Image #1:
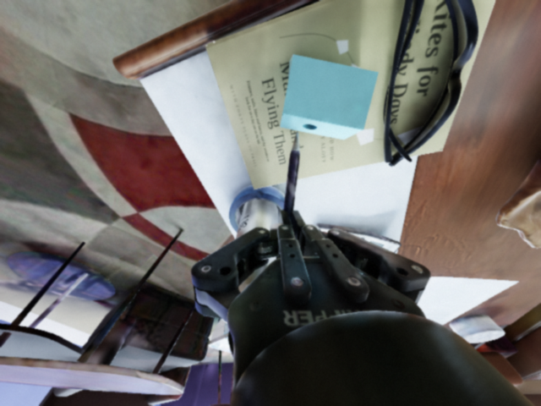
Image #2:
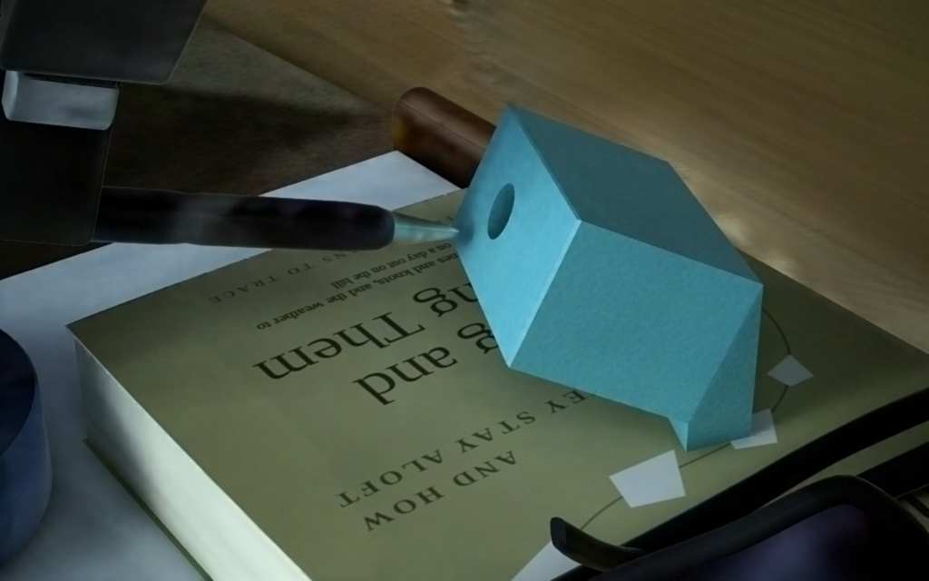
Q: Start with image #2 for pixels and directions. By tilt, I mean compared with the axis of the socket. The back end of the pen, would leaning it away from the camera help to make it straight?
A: Yes
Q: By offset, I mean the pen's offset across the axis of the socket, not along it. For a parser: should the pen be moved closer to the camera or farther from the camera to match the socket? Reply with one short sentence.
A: It should be moved closer to the camera.
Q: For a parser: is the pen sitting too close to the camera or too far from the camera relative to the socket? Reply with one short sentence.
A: It is too far from the camera.
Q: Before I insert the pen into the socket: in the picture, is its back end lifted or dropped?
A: Dropped
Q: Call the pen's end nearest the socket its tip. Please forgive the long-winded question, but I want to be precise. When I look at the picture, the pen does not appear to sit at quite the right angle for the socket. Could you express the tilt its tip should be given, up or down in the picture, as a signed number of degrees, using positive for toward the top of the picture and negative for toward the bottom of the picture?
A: -14.7°
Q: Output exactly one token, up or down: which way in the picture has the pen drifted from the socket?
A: down
